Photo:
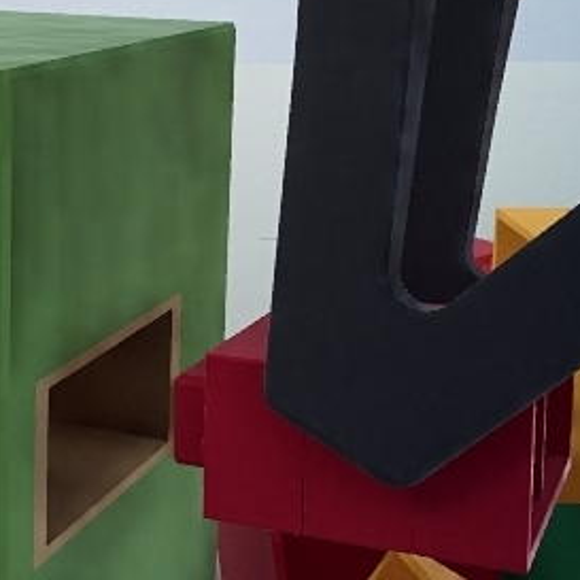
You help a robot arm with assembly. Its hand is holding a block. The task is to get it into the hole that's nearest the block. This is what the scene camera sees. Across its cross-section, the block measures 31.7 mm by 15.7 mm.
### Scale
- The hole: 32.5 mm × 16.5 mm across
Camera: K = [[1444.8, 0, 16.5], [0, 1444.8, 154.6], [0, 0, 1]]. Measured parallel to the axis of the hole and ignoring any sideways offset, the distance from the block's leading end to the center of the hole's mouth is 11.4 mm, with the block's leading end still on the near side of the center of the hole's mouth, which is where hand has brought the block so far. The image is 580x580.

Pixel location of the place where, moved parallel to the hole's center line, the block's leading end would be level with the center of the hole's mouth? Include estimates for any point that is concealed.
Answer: [113, 371]
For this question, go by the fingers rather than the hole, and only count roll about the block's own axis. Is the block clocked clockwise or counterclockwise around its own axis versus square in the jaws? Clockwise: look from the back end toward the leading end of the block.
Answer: Counterclockwise
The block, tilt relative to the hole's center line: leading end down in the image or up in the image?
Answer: Down
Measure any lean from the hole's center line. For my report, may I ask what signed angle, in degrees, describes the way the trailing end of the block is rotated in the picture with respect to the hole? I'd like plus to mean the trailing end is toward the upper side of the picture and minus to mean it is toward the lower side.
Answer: +2.2°
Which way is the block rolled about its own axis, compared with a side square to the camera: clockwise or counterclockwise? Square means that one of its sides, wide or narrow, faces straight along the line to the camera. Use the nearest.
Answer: Counterclockwise
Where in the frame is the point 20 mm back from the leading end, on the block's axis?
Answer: [410, 414]
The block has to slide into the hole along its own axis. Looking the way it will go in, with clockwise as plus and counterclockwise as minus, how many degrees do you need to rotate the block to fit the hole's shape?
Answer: -2.9°
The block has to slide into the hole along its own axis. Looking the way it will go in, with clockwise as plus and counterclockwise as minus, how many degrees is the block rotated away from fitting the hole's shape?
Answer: +2.9°
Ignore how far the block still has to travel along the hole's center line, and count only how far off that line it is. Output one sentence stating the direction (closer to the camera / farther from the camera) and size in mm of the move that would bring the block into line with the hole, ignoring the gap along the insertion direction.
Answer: Move it 2 mm farther from the camera.
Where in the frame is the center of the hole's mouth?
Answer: [114, 417]
